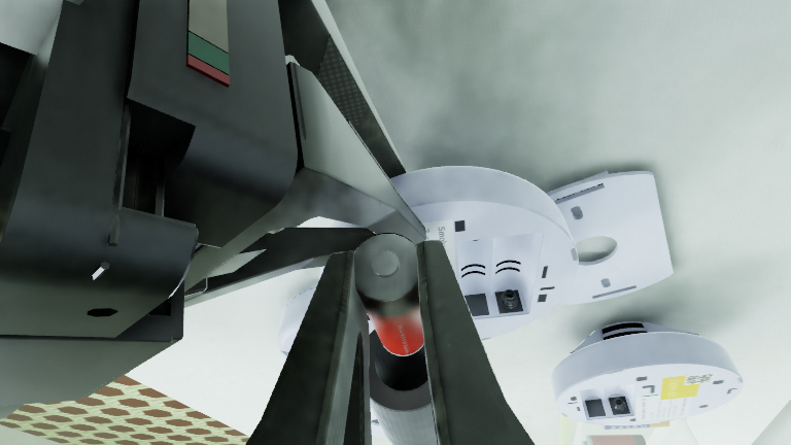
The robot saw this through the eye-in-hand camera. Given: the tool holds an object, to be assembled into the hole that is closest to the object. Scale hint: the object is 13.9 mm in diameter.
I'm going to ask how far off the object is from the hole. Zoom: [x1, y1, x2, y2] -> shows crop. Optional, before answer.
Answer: [300, 135, 610, 445]
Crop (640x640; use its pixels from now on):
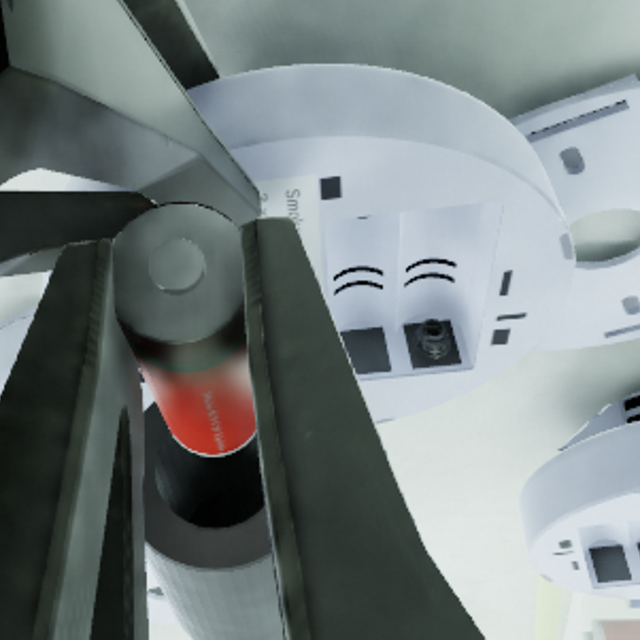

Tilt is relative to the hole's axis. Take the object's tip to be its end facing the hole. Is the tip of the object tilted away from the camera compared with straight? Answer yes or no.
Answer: yes

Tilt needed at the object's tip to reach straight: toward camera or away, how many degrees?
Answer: Toward, 14°

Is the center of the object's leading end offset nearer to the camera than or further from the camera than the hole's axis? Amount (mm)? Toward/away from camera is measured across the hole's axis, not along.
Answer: Further, 5 mm

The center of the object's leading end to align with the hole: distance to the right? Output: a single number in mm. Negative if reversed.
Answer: -2

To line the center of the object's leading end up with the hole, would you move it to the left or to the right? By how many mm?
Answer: Left, 2 mm

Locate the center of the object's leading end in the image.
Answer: (213, 406)

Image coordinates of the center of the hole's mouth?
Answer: (217, 464)

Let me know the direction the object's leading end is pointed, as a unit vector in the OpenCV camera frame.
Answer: [0.08, 0.48, 0.87]

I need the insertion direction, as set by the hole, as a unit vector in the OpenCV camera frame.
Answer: [0.13, 0.67, 0.73]

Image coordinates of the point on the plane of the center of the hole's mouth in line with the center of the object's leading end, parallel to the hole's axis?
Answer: (220, 433)

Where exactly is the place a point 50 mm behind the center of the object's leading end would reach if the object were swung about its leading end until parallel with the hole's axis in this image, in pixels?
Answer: (156, 161)
